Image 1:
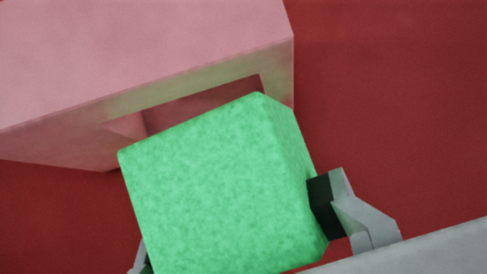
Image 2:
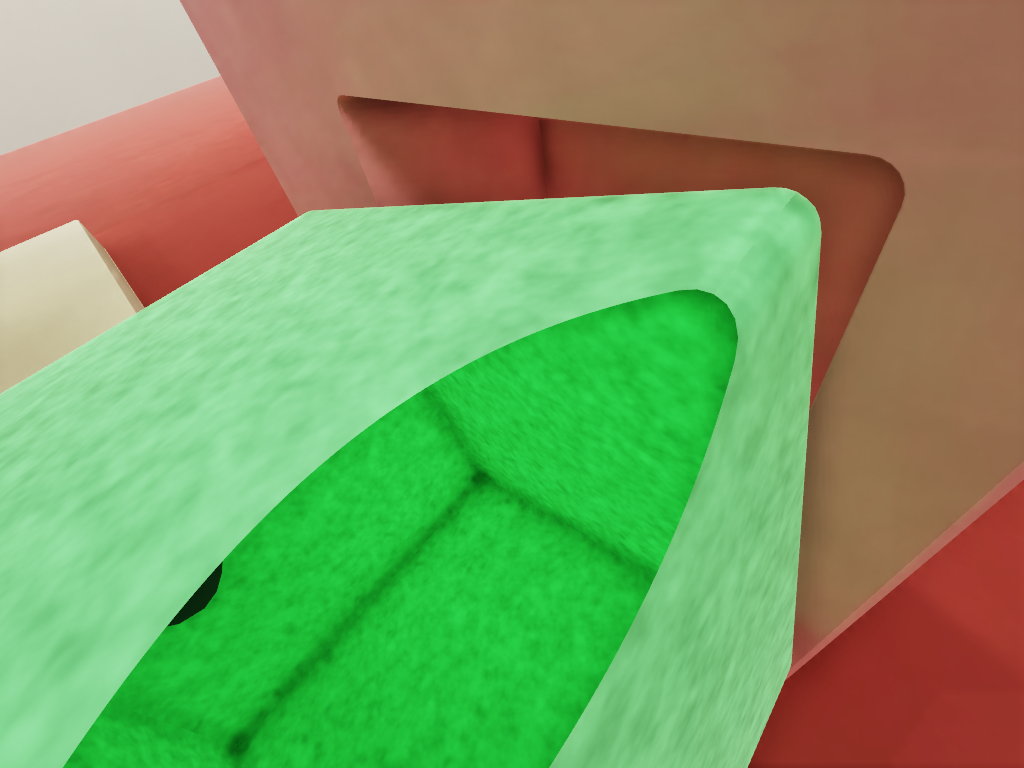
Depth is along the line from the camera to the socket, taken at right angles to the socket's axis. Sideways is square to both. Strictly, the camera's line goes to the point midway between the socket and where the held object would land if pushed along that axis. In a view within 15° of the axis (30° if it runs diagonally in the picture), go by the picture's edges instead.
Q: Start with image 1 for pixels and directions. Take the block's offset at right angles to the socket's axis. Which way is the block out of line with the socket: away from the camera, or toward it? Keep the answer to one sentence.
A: It is out of line away from the camera.
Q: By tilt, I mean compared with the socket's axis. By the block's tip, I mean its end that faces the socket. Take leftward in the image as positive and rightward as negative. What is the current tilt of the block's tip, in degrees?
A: 3°
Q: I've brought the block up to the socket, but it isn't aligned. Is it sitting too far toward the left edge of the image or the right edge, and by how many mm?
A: The right edge, 5.2 mm
